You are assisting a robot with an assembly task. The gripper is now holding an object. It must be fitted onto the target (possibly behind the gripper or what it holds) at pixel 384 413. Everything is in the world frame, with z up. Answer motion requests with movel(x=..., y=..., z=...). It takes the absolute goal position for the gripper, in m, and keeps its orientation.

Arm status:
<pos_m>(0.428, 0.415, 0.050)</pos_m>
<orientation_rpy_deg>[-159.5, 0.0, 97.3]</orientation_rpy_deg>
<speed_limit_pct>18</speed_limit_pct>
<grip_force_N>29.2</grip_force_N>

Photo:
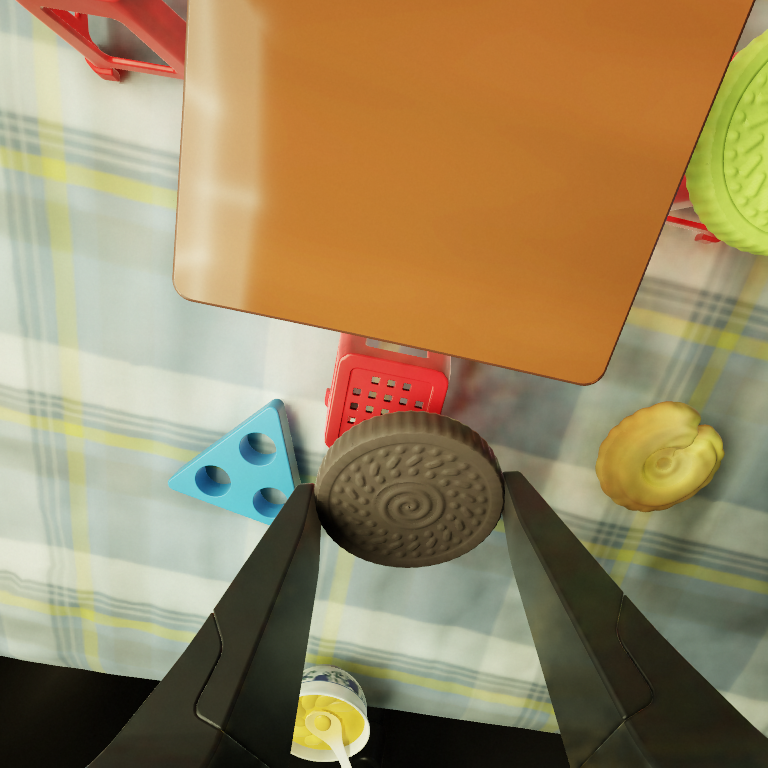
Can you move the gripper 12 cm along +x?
movel(x=0.548, y=0.415, z=0.050)
